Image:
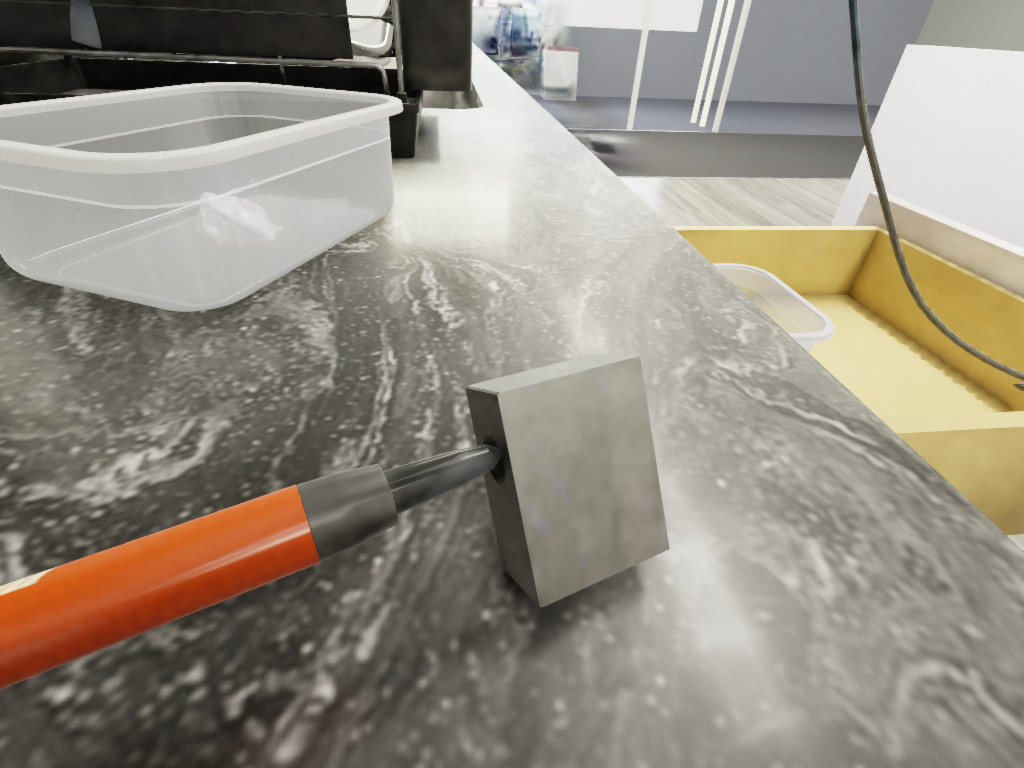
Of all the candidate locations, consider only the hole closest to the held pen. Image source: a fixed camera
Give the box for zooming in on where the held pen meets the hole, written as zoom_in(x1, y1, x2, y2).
zoom_in(370, 370, 540, 540)
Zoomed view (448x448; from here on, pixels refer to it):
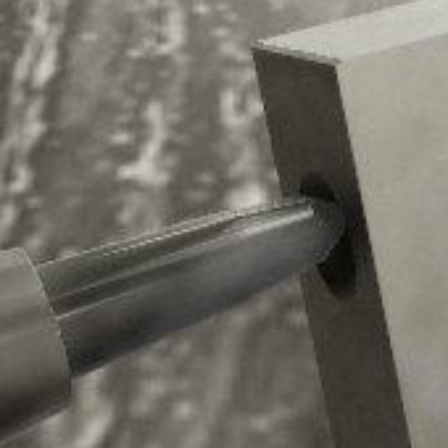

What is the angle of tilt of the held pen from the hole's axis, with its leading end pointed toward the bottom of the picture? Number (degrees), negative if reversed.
-2.7

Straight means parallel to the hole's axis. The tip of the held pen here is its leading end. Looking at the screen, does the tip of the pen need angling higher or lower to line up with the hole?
Lower

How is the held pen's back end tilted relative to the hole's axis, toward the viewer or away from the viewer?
Toward

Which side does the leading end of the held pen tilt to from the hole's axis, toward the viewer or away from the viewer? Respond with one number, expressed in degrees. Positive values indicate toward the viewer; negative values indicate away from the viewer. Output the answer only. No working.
-3.3

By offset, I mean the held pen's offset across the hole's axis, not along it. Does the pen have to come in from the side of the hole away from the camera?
No

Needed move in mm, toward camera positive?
-4.7 mm
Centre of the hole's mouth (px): [326, 236]
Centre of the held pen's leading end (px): [340, 217]
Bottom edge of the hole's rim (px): [347, 303]
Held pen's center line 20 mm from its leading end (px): [86, 311]
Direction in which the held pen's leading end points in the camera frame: [0.86, -0.26, 0.43]

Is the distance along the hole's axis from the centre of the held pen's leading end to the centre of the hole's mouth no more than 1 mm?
Yes
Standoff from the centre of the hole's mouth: 0.1 mm
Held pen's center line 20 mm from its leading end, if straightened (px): [79, 298]
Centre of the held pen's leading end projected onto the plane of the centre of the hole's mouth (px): [340, 217]
